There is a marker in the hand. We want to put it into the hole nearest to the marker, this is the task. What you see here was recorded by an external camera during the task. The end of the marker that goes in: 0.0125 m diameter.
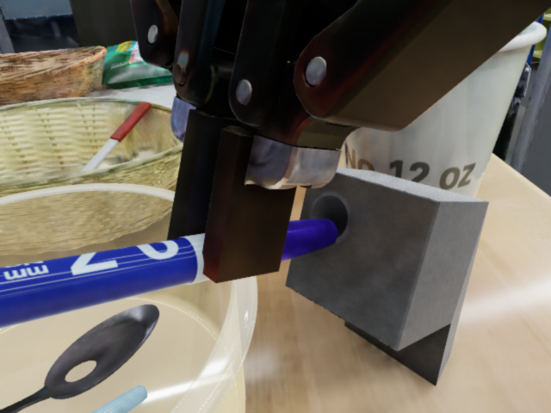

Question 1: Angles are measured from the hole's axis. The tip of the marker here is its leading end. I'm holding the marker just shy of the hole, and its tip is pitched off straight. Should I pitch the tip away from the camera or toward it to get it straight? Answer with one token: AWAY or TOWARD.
AWAY
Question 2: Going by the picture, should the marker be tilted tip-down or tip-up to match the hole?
tip-down
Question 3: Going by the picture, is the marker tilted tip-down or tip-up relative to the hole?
tip-up
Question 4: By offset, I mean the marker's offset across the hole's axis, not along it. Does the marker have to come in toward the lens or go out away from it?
out
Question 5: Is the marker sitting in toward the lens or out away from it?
in
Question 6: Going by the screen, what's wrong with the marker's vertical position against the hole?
It's low
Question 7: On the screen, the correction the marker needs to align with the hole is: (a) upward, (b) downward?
(a) upward
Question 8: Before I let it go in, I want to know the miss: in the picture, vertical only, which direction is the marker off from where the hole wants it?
Down
